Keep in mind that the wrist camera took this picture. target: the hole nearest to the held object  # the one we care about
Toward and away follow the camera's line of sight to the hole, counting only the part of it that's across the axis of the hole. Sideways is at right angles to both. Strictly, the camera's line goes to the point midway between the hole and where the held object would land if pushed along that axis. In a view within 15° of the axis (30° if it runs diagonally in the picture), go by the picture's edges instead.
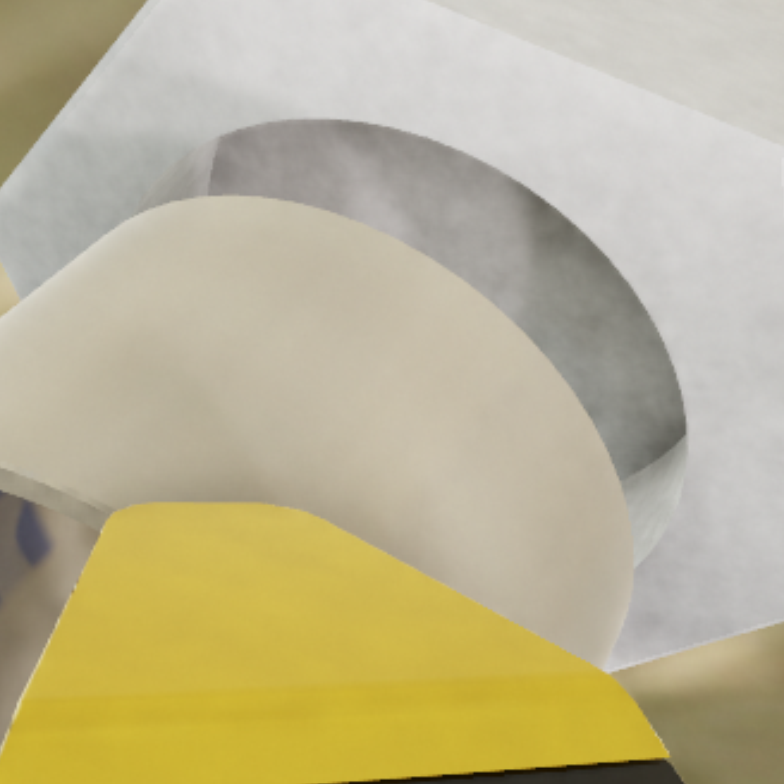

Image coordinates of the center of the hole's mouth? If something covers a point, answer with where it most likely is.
[378, 406]

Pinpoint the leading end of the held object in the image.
[318, 493]

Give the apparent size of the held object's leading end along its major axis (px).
655 px

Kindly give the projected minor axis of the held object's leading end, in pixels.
431 px

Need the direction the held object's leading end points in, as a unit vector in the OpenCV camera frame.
[0.46, -0.60, 0.65]

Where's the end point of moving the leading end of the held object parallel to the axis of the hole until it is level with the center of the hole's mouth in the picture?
[376, 404]

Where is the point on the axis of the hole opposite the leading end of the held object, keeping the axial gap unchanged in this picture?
[321, 496]

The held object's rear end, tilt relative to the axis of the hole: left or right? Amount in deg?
left, 4 degrees

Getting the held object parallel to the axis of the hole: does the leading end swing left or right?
left

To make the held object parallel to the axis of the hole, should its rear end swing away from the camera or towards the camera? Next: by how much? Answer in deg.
away, 1 degree

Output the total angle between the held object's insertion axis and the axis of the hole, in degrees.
4 degrees
